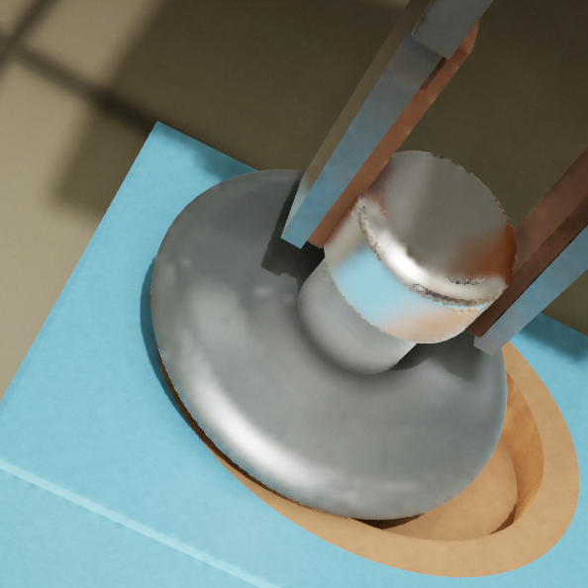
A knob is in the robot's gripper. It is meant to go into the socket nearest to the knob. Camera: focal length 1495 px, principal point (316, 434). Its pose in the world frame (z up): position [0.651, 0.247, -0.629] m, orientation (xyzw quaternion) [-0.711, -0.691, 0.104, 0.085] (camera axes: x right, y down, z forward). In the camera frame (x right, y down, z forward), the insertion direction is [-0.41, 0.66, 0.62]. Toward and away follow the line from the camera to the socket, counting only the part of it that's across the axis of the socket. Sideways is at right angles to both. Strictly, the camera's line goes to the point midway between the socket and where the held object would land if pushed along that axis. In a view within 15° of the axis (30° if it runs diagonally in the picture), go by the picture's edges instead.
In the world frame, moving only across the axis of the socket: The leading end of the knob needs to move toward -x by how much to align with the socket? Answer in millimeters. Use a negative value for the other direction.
-1.0
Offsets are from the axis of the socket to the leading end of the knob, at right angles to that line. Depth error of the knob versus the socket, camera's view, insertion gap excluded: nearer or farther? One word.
nearer
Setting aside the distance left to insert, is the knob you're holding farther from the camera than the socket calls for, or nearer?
Nearer
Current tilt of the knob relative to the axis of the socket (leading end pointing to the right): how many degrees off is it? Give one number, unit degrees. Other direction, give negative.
-8
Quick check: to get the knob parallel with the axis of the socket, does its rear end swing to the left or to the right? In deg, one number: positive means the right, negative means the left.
-8
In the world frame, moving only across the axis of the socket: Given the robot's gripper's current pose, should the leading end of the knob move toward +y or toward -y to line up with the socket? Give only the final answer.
+y
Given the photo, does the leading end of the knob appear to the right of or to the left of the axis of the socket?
left
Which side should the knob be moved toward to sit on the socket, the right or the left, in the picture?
right
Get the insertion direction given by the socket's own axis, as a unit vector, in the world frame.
[0.47, -0.45, -0.76]
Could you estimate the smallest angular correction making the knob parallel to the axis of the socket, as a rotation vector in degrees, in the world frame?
[-2, -14, 8]
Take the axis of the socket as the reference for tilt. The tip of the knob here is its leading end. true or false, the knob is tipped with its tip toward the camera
false
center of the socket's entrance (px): (375, 389)
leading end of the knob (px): (334, 339)
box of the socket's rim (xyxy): [196, 258, 543, 540]
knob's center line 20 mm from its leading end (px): (388, 281)
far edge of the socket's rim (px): (427, 301)
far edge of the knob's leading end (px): (415, 226)
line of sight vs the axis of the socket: 54 degrees
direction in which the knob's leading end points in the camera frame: [-0.44, 0.43, 0.79]
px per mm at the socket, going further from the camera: 3.2
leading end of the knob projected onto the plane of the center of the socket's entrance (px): (312, 376)
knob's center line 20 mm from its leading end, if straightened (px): (384, 256)
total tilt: 16 degrees
